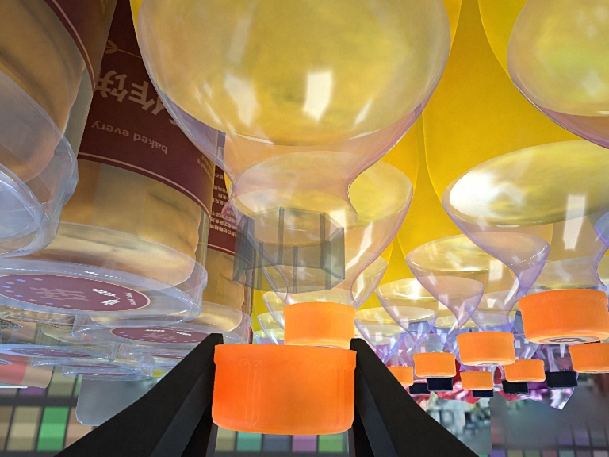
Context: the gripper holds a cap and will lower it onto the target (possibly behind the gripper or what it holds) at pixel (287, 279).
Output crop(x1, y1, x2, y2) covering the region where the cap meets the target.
crop(170, 197, 430, 457)
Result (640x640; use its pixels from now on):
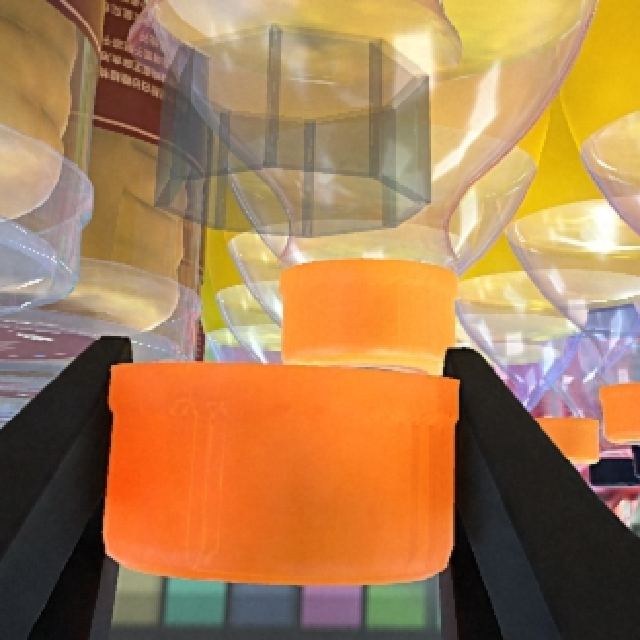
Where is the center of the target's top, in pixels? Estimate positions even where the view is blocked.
[291, 204]
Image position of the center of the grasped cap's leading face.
[286, 375]
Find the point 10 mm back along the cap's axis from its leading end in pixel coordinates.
[280, 492]
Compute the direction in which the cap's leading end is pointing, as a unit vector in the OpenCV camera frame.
[0.04, -0.95, 0.30]
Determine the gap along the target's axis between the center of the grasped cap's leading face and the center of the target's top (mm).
15.5
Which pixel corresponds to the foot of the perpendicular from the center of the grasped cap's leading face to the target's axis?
[285, 372]
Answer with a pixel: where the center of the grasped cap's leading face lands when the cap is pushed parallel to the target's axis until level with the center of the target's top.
[291, 210]
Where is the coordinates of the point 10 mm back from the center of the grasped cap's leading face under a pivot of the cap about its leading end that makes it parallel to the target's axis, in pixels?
[282, 492]
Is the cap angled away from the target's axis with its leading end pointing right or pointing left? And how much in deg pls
1 degree right
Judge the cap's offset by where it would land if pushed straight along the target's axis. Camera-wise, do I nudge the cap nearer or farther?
nearer
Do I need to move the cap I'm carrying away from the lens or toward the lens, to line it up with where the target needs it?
I need to move it toward the lens.
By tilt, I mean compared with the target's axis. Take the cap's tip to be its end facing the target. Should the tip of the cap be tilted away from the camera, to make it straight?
Yes
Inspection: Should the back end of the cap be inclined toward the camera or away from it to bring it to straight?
The back end should be inclined 4° toward the camera.
